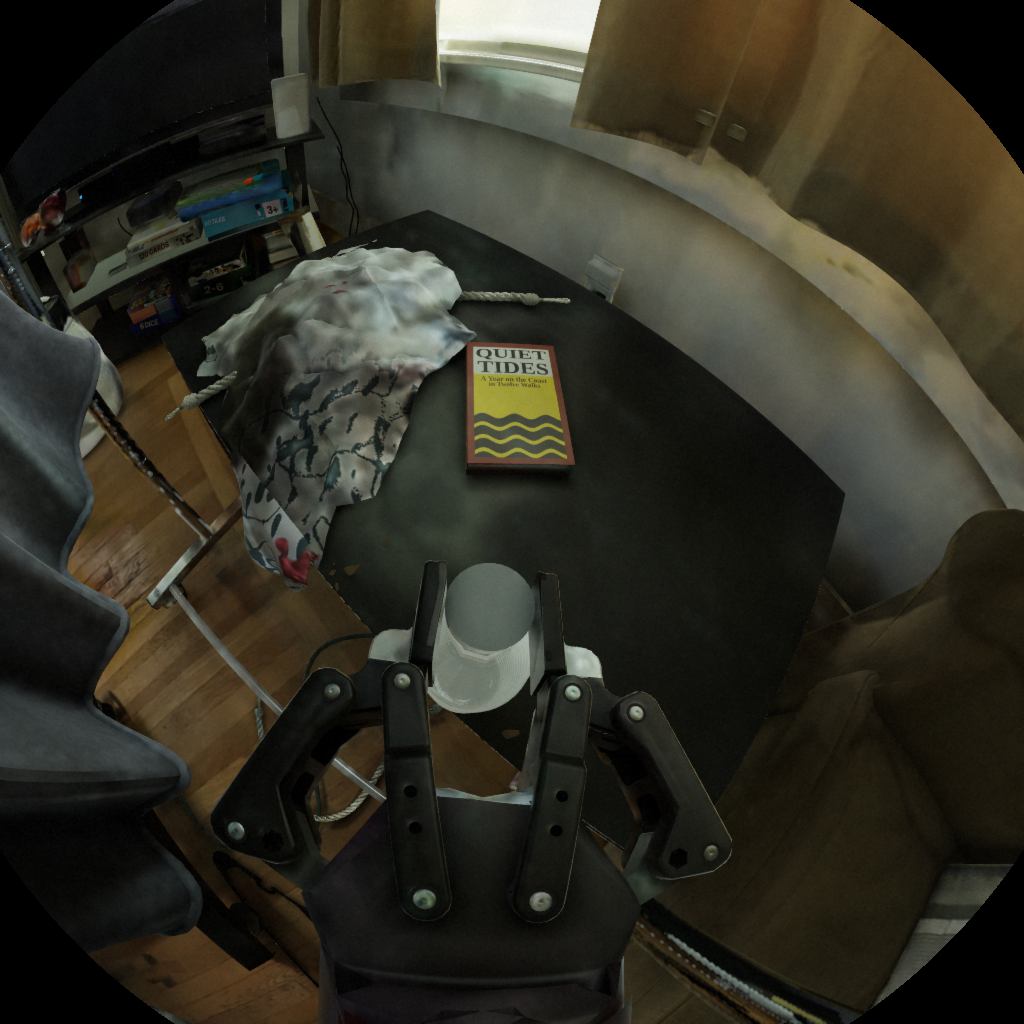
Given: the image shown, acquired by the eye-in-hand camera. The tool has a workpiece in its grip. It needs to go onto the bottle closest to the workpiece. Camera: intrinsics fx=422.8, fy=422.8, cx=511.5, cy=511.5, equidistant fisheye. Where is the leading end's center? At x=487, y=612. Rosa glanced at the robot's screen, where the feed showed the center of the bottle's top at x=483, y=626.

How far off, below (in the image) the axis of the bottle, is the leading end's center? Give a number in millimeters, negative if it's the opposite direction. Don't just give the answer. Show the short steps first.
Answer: Leading end at x=487, y=612, bottle at x=483, y=626
Gap along the axis ≈ 3.8 mm
Pushed straight on, it lands at x=486, y=615
Its miss has a component of 11.7 px up in the image
Scale that way ≈ 2.69 px/mm
Offset = 11.7 / 2.69 = 4.3 mm
Final answer: -4.3
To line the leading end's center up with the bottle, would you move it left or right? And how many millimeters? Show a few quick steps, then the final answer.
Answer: Leading end at x=487, y=612, bottle at x=483, y=626
Gap along the axis ≈ 3.8 mm
Pushed straight on, it lands at x=486, y=615
Its miss has a component of 3.0 px right
Scale that way ≈ 2.78 px/mm
Offset = 3.0 / 2.78 = 1.1 mm
Final answer: 1.1 mm left
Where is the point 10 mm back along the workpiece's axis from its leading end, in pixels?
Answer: x=489, y=607
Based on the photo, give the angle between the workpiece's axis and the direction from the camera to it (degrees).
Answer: 11
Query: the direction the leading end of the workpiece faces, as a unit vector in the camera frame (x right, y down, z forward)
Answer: [-0.14, 0.40, 0.91]
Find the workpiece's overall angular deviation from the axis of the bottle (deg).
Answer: 4
